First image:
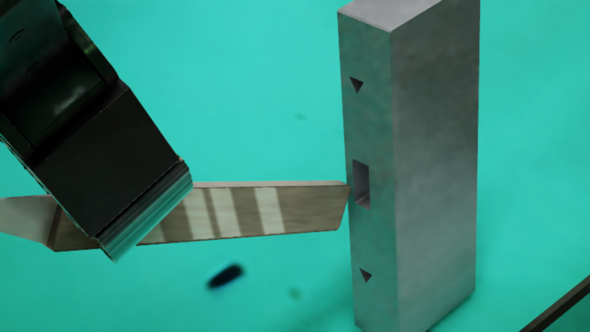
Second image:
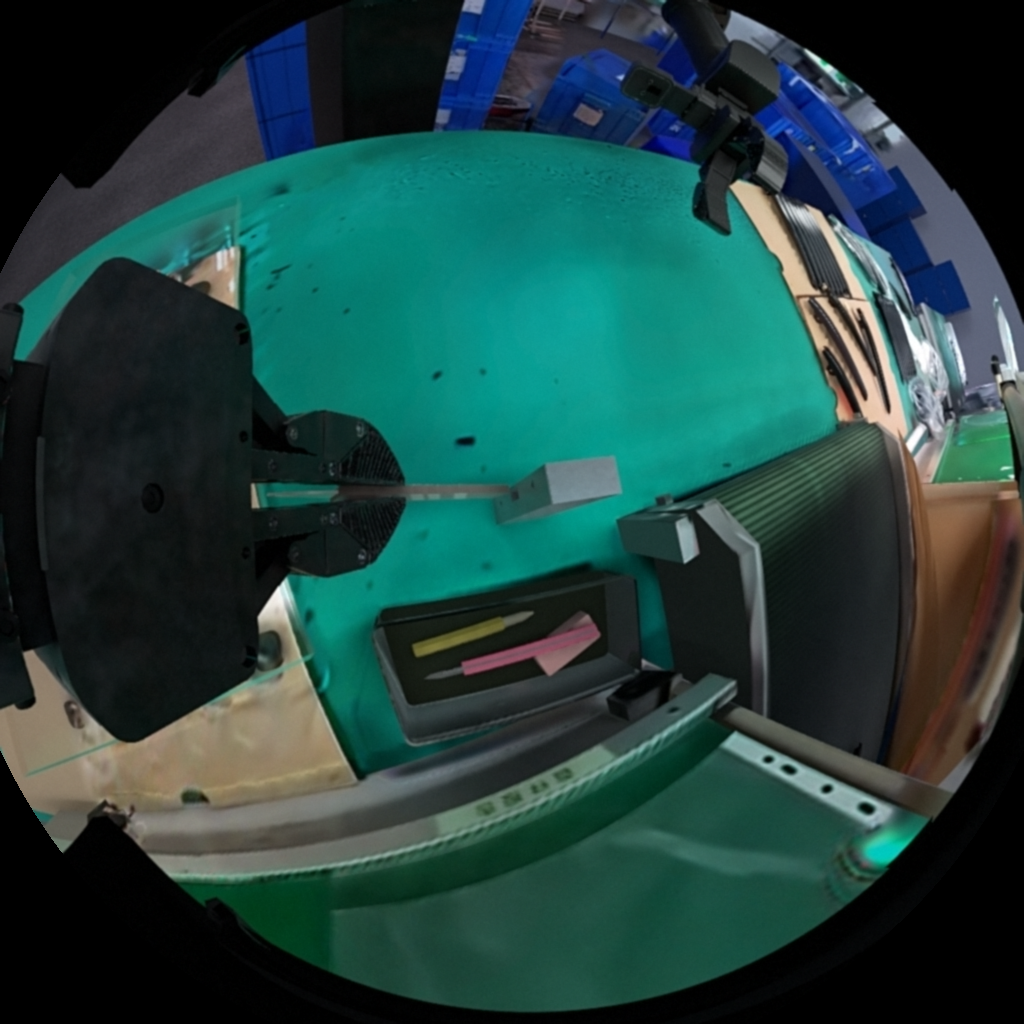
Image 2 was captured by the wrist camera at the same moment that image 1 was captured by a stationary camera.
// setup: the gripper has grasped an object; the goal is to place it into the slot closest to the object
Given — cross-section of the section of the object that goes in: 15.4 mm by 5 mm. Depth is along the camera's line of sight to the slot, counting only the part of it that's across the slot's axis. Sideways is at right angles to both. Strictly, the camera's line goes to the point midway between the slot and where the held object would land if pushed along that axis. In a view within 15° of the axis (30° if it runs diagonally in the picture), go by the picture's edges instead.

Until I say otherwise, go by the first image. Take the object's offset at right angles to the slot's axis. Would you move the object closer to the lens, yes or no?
Yes
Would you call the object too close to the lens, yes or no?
No
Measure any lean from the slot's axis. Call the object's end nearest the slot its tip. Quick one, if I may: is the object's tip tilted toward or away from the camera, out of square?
Away
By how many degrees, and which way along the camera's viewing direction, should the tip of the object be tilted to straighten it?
20° toward the camera
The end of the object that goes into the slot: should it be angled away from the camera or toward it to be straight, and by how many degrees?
Toward the camera, 20°
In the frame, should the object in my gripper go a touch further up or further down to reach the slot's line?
up
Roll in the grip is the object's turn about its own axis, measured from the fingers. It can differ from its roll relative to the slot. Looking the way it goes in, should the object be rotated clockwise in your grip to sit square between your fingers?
Yes
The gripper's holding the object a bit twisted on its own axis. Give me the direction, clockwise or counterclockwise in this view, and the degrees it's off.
Counterclockwise, 13°
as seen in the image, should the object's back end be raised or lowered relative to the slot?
it should be lowered.
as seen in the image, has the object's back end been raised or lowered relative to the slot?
it's been raised.
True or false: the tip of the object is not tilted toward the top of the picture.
True
